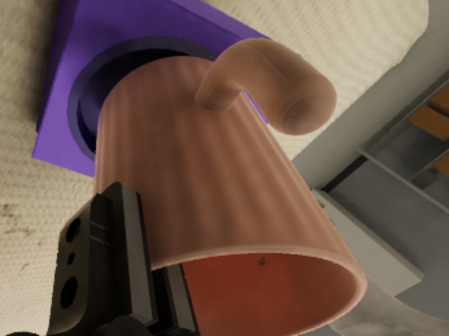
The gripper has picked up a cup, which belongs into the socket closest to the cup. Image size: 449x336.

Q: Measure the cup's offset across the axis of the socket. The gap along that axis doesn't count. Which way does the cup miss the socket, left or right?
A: right
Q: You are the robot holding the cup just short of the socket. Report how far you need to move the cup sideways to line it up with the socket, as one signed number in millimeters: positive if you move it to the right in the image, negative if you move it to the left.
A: -10.2 mm
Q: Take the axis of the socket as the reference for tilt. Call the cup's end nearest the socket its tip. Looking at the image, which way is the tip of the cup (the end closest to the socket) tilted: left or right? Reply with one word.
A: left
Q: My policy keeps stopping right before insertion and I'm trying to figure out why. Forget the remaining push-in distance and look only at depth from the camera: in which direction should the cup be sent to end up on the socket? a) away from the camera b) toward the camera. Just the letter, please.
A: a
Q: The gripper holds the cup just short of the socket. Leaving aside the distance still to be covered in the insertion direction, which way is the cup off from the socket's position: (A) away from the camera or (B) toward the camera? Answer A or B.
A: B
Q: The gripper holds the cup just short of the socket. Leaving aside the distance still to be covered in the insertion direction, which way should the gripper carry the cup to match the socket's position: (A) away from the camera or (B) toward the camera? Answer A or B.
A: A
